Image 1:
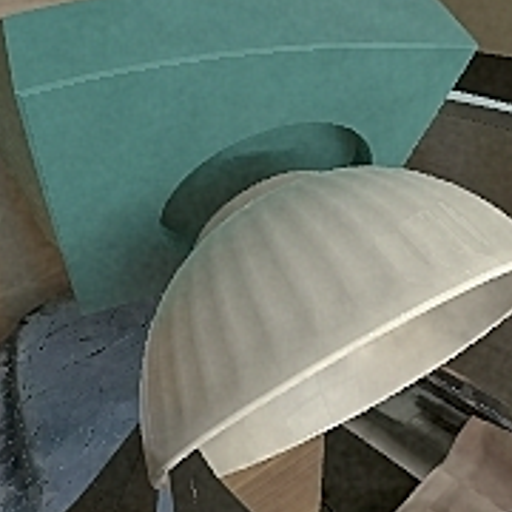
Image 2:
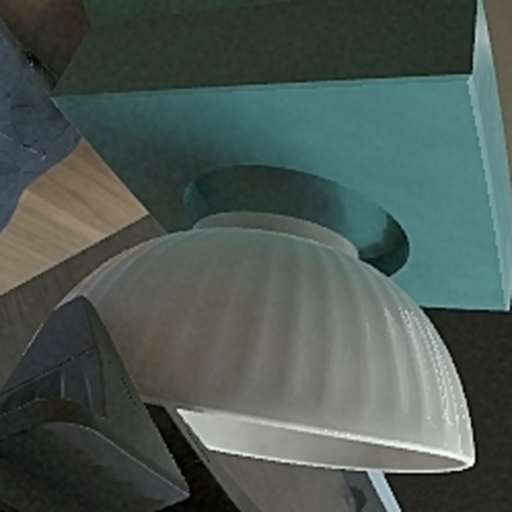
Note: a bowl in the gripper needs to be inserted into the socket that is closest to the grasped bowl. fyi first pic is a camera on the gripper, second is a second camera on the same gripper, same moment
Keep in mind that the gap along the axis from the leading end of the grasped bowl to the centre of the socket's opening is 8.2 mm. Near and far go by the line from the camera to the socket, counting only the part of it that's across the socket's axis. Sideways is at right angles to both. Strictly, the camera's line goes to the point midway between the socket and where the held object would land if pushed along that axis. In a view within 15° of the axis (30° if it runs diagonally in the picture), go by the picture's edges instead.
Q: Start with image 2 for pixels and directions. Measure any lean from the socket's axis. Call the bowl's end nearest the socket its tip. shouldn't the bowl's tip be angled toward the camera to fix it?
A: no
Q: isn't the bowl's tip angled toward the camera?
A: yes
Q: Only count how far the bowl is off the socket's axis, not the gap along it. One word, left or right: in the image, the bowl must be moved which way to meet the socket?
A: right
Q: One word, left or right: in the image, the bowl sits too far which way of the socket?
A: left
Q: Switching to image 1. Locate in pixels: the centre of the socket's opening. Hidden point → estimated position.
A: (269, 200)
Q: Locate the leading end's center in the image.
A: (267, 227)
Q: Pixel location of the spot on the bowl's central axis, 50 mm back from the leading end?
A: (339, 350)
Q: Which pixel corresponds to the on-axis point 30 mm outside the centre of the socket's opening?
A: (302, 274)
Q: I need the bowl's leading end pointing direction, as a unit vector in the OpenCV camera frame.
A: [-0.41, -0.86, 0.32]
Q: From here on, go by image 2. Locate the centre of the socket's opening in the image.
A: (294, 233)
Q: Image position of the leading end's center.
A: (274, 248)
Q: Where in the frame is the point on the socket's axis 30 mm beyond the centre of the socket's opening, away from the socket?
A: (270, 313)
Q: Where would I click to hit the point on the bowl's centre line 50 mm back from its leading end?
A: (247, 395)
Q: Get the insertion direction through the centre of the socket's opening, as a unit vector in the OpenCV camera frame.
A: [0.28, -0.76, 0.58]
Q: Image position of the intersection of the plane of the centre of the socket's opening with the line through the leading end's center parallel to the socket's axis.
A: (280, 227)
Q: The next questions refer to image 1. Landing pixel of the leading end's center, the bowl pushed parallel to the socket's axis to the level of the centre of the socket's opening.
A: (258, 208)
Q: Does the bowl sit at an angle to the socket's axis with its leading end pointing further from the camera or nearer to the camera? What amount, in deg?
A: further, 1°
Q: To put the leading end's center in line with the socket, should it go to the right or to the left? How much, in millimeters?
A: right, 4.7 mm
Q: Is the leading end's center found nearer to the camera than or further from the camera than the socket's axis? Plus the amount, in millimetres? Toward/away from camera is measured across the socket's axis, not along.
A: further, 2.0 mm
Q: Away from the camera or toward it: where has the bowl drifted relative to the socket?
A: Away from it
